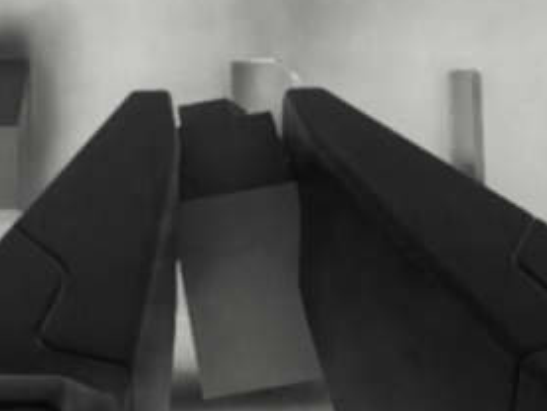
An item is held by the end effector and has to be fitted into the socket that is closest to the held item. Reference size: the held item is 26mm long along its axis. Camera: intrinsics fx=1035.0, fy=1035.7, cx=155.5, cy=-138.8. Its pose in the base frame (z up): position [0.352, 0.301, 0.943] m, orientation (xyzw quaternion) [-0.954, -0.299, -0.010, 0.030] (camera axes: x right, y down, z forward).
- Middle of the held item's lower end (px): (221, 164)
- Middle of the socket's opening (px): (267, 127)
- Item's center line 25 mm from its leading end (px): (247, 286)
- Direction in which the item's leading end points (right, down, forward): [-0.04, -0.19, 0.98]
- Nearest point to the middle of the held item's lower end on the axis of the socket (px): (287, 156)
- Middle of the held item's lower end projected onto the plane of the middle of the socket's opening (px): (208, 134)
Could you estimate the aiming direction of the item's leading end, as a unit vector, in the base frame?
[-0.14, 0.19, -0.97]
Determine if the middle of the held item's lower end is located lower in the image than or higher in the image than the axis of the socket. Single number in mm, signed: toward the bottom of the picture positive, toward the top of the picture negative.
0.8
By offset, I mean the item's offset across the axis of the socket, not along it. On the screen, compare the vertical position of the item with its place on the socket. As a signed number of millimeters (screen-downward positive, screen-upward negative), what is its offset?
+0.8 mm
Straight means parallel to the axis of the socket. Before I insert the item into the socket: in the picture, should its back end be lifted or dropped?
Lifted
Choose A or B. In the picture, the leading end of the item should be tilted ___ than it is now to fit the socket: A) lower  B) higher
A
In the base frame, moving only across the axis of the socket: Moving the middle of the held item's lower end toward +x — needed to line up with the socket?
Yes
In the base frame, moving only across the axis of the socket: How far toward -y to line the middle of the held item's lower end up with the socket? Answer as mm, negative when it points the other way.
-5.2
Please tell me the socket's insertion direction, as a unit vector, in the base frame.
[0.00, 0.00, -1.00]
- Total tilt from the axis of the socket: 14°
